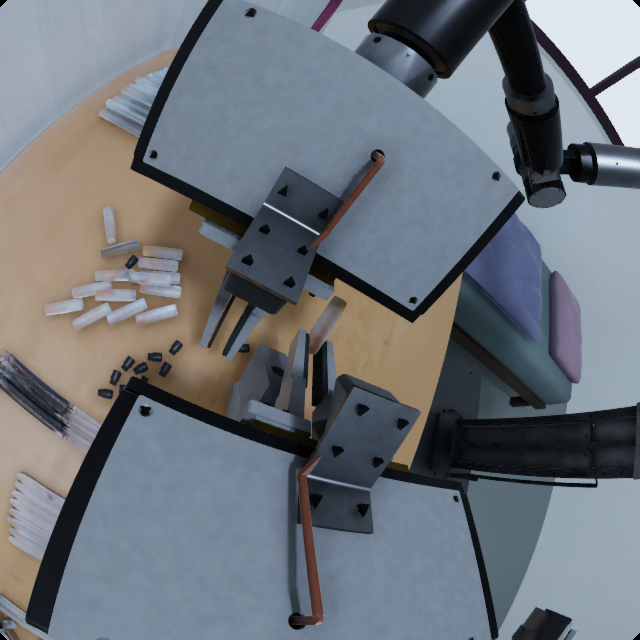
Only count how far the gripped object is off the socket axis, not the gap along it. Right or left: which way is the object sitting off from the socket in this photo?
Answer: right
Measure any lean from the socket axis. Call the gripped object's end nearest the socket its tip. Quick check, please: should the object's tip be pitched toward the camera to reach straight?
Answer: Yes
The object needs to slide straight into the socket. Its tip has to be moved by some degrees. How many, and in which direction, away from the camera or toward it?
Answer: 7.2 degrees, toward the camera.
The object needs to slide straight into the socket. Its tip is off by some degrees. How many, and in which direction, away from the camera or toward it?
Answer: 7.2 degrees, away from the camera.
